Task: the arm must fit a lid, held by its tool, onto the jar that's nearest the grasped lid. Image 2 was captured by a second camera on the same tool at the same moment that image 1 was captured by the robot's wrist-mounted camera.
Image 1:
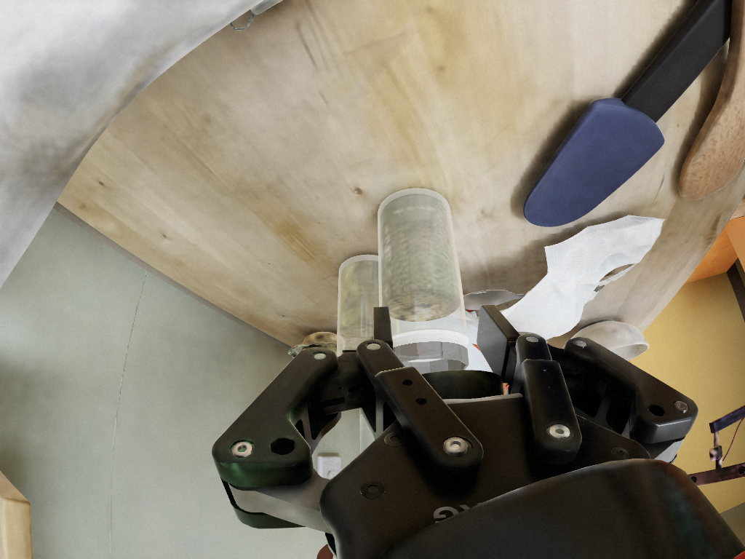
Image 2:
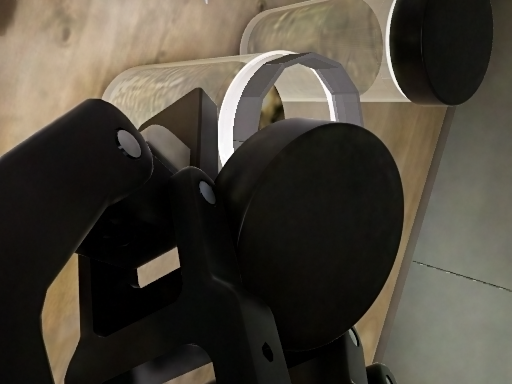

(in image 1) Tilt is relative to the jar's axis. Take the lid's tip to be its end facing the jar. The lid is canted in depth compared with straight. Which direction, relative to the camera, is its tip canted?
Away from the camera
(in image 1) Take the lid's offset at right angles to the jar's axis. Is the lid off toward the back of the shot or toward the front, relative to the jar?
Toward the front
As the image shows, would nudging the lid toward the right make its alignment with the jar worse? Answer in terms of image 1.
Yes
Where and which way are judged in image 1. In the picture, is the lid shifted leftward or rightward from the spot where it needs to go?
It's shifted rightward.
